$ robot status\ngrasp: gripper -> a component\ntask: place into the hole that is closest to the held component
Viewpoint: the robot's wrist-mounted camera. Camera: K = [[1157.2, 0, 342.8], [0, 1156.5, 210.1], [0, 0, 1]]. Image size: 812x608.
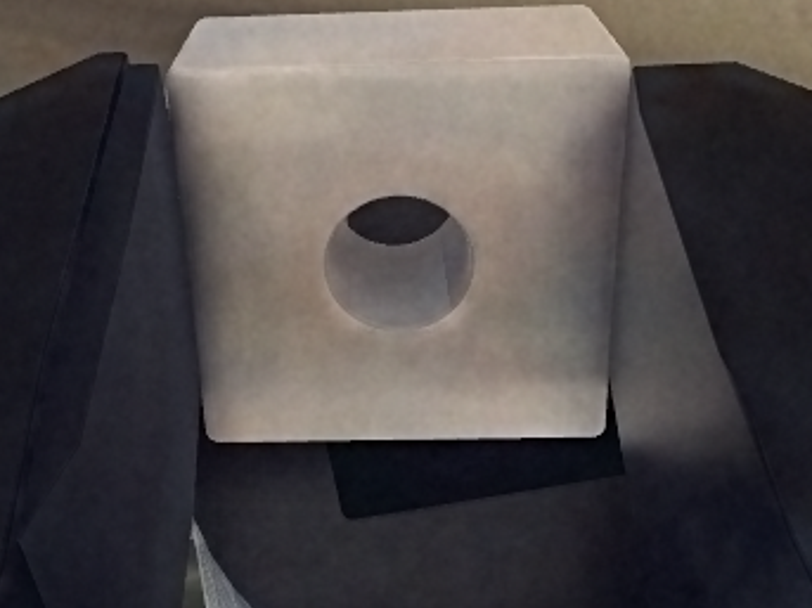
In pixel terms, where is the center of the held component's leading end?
[402, 390]
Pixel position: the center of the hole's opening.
[512, 411]
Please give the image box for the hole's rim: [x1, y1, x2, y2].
[309, 319, 736, 520]
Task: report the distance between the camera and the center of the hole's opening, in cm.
9.9 cm
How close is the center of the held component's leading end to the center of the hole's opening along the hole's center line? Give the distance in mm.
4 mm
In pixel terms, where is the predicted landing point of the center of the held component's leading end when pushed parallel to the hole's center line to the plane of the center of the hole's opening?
[402, 428]
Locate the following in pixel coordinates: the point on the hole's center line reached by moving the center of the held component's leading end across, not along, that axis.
[515, 373]
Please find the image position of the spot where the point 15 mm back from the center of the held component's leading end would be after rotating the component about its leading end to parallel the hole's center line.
[401, 240]
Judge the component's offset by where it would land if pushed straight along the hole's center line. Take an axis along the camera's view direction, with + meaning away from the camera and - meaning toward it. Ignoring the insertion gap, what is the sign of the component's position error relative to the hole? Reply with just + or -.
-
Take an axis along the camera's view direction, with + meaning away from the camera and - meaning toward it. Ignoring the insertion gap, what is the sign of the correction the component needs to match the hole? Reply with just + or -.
+
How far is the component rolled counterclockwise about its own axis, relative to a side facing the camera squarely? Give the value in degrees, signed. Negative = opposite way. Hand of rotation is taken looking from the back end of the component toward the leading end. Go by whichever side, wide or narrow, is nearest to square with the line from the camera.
1
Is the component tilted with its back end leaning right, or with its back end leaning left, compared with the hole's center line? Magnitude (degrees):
1° left
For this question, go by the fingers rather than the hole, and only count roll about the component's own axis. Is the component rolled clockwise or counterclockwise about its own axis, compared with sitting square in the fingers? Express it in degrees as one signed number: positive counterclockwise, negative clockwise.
1
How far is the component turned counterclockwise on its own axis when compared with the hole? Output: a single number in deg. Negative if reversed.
-11
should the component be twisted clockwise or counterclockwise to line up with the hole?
counterclockwise
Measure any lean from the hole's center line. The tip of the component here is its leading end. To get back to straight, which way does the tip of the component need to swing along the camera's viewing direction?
Away from the camera
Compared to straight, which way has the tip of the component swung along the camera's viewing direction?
Toward the camera
